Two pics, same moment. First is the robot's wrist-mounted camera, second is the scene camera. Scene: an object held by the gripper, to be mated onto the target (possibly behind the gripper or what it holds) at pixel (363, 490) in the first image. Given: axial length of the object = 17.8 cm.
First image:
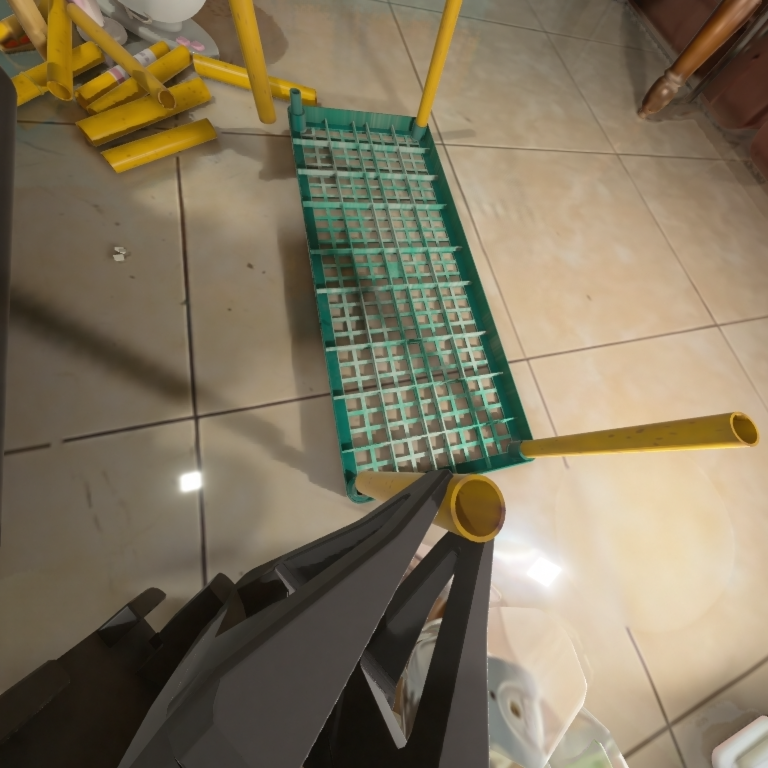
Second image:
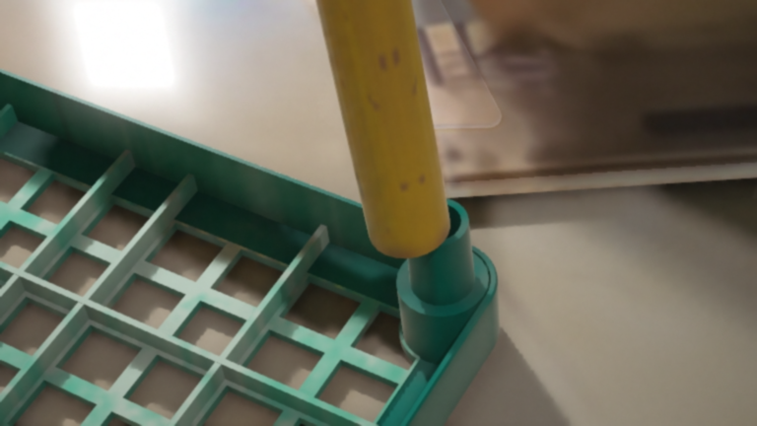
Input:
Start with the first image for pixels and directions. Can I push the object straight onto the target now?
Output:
No. Tilt the object's rear end 4° left, pivoting on its leading end. Move the object 1.9 mm left and 7.3 mm down in the image. Then slide it straight on.
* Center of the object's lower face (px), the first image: (365, 482)
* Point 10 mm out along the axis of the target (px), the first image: (364, 491)
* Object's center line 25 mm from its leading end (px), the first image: (371, 483)
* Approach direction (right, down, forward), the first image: [-0.19, 0.29, 0.94]
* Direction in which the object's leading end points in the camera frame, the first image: [-0.26, 0.29, 0.92]
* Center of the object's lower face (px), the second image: (409, 227)
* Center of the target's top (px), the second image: (436, 221)
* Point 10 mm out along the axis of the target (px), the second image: (433, 193)
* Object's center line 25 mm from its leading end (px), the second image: (394, 152)
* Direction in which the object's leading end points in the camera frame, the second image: [0.15, 0.69, 0.71]
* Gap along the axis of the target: 3.1 mm
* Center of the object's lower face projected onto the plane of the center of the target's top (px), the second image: (410, 236)
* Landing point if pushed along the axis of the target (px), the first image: (365, 482)
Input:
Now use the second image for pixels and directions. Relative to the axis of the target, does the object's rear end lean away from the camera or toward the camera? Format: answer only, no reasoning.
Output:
Away
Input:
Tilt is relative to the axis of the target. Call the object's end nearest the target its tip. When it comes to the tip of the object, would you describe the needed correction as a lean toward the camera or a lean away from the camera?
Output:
Away
